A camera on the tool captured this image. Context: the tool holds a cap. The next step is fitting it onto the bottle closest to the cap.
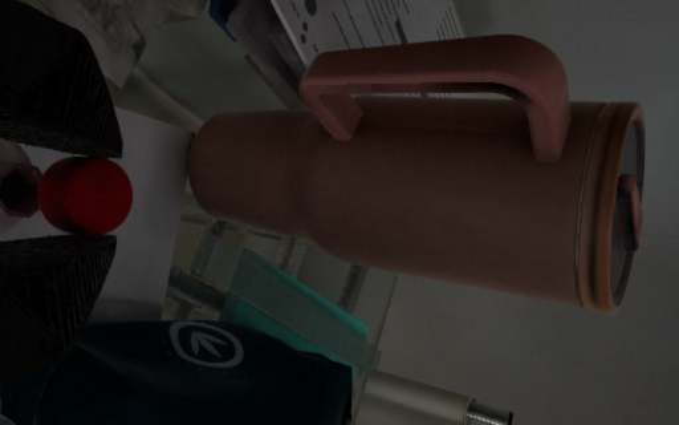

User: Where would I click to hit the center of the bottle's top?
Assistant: [22, 190]
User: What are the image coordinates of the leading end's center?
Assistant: [72, 195]
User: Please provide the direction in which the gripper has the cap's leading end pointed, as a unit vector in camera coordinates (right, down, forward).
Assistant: [-0.82, -0.04, 0.57]
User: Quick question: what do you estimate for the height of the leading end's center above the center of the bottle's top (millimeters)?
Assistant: 24.5 mm
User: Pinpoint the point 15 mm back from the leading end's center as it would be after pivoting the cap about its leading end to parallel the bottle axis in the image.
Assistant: [102, 199]
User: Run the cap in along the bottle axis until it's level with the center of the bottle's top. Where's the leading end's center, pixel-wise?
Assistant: [30, 188]
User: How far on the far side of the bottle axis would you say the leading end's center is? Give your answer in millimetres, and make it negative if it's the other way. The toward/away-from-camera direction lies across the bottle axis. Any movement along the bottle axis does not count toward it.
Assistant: +2.4
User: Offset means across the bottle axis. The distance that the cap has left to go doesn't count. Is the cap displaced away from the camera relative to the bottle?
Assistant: Yes
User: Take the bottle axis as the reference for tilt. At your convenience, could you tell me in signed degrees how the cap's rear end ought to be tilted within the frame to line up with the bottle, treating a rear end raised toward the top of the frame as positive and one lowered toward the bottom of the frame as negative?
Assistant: -4°
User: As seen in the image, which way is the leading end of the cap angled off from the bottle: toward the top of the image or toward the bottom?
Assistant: bottom
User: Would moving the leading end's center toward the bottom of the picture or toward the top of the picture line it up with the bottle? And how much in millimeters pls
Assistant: down, 1.0 mm
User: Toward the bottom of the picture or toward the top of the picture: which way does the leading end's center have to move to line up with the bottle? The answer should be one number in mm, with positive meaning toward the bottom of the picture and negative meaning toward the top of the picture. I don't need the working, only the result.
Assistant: +1.0
